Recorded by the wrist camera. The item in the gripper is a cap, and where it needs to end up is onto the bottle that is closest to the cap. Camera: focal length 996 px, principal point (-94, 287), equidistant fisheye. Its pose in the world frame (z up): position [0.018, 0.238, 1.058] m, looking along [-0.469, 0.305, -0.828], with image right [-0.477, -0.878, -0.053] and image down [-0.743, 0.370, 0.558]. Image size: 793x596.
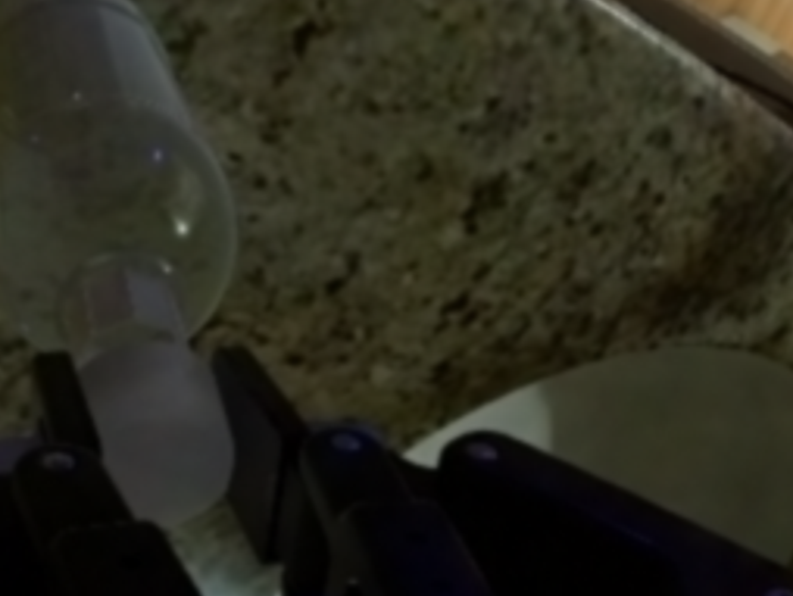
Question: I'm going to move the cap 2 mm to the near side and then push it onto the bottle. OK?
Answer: Not yet. That move goes the wrong way. Shift the cap 2 mm to the far side. Then push it straight on.
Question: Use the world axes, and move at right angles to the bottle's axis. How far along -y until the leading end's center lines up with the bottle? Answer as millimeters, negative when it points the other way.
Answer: 0
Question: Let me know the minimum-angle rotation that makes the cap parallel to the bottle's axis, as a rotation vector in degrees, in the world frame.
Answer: [-1, 2, 0]
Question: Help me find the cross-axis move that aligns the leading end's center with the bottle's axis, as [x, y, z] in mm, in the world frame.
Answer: [-2.0, 0.1, 0.0]
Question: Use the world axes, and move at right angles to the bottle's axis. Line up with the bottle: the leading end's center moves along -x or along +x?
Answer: -x
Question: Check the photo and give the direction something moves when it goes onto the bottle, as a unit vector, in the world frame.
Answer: [0.00, 0.00, -1.00]
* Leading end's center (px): (139, 402)
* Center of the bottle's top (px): (133, 365)
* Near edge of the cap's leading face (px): (127, 342)
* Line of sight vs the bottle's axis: 39.4 degrees
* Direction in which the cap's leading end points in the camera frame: [0.03, -0.57, 0.82]
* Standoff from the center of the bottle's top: 13 mm
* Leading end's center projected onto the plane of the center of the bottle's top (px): (130, 357)
